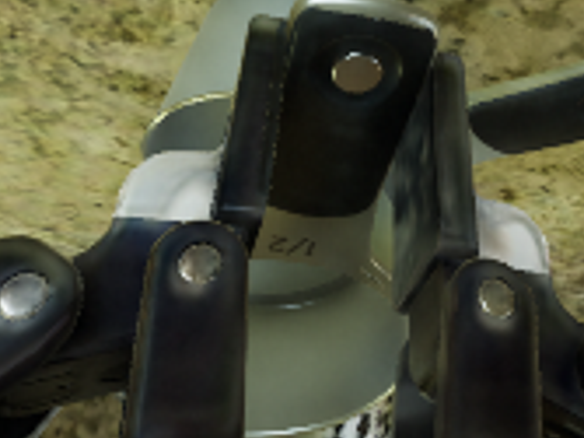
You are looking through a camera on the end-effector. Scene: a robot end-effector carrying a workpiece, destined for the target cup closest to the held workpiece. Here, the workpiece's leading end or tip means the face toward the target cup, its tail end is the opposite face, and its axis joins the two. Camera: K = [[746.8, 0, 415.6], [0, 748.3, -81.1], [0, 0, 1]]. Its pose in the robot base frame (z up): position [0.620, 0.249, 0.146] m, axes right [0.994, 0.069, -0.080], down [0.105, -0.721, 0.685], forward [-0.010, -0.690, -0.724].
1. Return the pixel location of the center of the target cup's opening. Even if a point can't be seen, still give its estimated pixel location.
(295, 179)
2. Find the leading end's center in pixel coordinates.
(271, 227)
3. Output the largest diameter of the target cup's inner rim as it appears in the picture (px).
299
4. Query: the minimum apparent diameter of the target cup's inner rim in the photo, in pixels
141
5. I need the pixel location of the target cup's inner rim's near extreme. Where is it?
(313, 100)
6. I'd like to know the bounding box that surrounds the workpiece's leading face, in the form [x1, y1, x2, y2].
[142, 138, 394, 302]
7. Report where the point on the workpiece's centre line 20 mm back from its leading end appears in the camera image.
(263, 298)
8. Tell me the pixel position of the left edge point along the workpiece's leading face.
(142, 216)
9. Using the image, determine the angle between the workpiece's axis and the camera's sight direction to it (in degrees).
53
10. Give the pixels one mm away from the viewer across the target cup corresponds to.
1.7
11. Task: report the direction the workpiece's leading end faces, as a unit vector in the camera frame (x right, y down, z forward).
[-0.08, -0.51, 0.86]
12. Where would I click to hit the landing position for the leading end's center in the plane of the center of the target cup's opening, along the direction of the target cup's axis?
(283, 174)
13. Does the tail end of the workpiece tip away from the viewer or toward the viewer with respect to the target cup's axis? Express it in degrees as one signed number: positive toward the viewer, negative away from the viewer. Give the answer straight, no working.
14
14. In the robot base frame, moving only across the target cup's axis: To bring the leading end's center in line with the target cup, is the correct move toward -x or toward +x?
+x
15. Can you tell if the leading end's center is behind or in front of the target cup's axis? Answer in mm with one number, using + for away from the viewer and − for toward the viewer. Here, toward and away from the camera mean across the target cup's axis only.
-1.9
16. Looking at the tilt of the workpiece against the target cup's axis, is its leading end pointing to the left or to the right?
Left
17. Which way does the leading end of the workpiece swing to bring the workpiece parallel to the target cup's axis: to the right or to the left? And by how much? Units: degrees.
6 degrees right
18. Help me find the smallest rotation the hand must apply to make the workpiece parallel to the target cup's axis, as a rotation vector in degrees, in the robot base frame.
[13, -8, 0]
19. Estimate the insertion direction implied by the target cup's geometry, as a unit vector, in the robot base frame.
[0.00, 0.00, -1.00]
